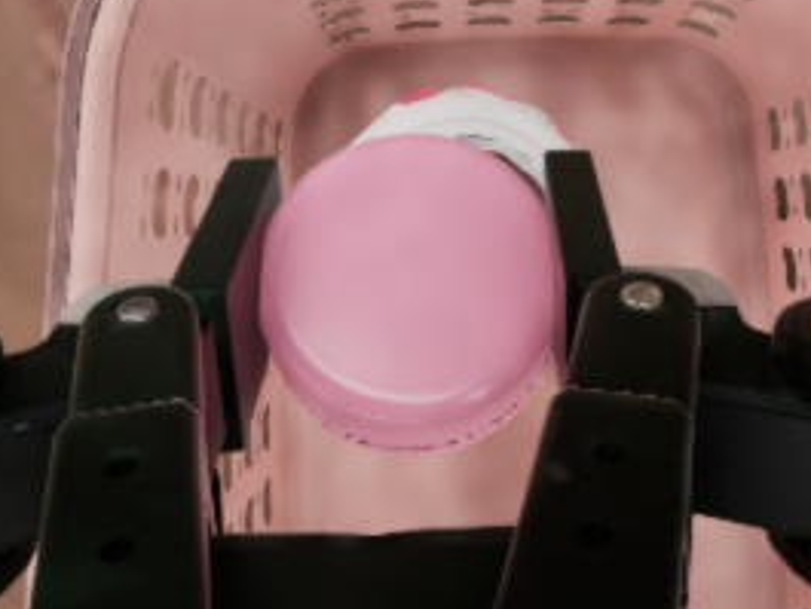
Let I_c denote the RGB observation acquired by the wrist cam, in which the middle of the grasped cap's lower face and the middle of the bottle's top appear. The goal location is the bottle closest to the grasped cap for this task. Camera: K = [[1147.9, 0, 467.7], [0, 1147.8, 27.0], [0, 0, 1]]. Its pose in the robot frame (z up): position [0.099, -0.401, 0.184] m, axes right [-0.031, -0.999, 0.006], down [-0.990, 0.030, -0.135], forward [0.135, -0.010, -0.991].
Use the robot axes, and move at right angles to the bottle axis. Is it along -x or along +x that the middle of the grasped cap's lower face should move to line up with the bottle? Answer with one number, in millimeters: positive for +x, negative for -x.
+7.5

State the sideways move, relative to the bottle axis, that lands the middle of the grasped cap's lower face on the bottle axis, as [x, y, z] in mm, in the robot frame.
[7.5, -7.1, 0.0]

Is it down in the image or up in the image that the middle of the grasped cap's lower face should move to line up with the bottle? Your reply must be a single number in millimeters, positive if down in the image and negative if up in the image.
-7.7

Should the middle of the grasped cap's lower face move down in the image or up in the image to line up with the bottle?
up

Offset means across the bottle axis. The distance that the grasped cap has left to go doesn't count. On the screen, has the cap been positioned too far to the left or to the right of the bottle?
It has been positioned too far to the left.

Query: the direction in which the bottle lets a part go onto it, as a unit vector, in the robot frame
[0.00, 0.00, -1.00]

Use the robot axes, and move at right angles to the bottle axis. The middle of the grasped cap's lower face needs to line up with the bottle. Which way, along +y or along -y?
-y

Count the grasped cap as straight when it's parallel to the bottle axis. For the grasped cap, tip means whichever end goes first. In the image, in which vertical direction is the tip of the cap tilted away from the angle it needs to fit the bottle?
Down

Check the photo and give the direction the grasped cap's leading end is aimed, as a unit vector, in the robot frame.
[-0.42, -0.01, -0.91]
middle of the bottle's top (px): [464, 243]
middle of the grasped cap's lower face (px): [415, 306]
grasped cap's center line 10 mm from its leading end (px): [410, 281]
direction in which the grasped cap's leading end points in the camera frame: [0.02, 0.54, 0.84]
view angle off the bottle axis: 3°

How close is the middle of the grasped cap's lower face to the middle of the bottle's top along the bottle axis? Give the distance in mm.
Hard to tell when looking along the axis: probably 12 to 31 mm. A side view would settle it.
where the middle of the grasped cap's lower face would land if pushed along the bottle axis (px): [419, 294]
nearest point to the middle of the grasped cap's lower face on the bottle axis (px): [464, 250]
